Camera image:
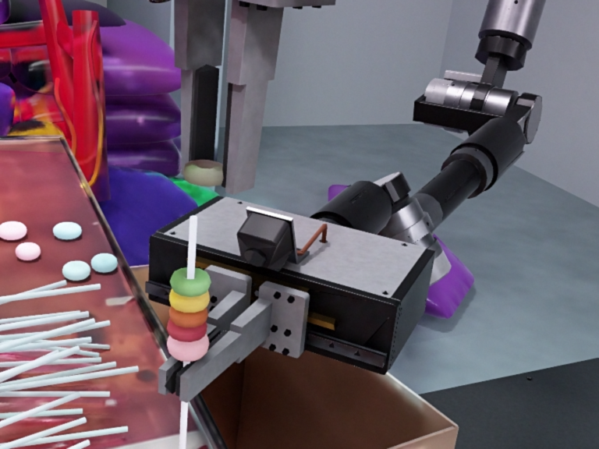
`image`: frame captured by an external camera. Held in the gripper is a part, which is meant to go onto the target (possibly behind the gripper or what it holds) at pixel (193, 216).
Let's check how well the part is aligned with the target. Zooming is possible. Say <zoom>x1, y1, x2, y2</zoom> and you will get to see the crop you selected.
<zoom>140, 140, 250, 250</zoom>
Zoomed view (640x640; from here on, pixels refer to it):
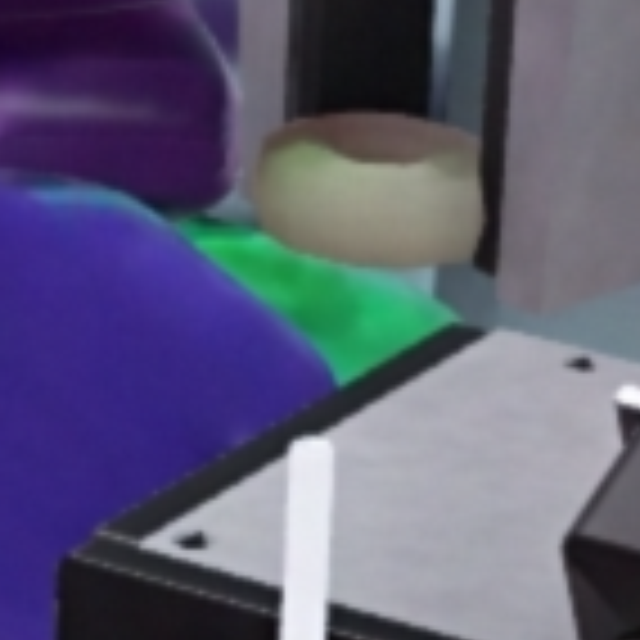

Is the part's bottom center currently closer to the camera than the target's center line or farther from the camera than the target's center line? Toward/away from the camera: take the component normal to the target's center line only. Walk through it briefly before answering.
Bottom at (375, 240), target at (313, 445)
Gap along the axis ≈ 17.3 mm
Pushed straight on, it lands at (361, 463)
Its miss has a component of 15.4 px closer to the camera
Scale that way ≈ 5.32 px/mm
Offset = 15.4 / 5.32 = 2.9 mm
Final answer: closer

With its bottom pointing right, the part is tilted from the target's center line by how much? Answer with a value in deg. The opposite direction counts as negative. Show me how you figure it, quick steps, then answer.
Bottom at (375, 240)
10 mm back along its center line: (383, 107)
If it were straight, that would be at (383, 108)
The difference has a component of 0.4 px right
At about 14.19 px/mm, that's 0.4 / 14.19 = 0.0 mm
Its tail end leans asin(0.0 / 10) = 0° that way
Final answer: 0

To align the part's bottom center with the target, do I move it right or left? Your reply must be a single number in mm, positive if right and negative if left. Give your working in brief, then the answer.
Bottom at (375, 240), target at (313, 445)
Gap along the axis ≈ 17.3 mm
Pushed straight on, it lands at (361, 463)
Its miss has a component of 49.4 px right
Scale that way ≈ 13.67 px/mm
Offset = 49.4 / 13.67 = 3.6 mm
Final answer: -3.6
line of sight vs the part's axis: 70°
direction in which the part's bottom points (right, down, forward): [-0.11, 0.92, 0.38]
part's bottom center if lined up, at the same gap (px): (325, 223)
